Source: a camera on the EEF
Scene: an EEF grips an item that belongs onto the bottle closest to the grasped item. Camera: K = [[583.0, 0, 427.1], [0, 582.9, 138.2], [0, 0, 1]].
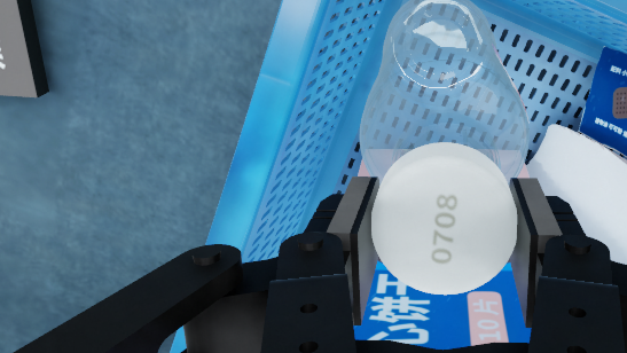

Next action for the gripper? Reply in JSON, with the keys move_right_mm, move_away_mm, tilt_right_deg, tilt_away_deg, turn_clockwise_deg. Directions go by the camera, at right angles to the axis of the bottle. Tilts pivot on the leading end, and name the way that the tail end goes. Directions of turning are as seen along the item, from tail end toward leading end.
{"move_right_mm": 0.8, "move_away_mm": 2.7, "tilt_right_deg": 1, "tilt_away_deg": 10, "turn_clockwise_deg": 0}
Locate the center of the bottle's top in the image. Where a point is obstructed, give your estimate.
(446, 186)
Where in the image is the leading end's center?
(444, 205)
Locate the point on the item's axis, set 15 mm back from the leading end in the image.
(444, 227)
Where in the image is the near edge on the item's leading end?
(442, 140)
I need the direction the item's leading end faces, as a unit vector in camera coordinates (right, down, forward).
[0.03, -0.24, 0.97]
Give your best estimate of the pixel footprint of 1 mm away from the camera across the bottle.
3.0
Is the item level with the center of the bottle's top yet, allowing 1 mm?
no
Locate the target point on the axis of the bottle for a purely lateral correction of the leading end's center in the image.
(447, 214)
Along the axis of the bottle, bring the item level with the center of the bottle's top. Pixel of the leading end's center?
(443, 178)
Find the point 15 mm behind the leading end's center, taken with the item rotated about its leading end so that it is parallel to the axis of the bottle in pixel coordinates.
(445, 236)
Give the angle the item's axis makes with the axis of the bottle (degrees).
10°
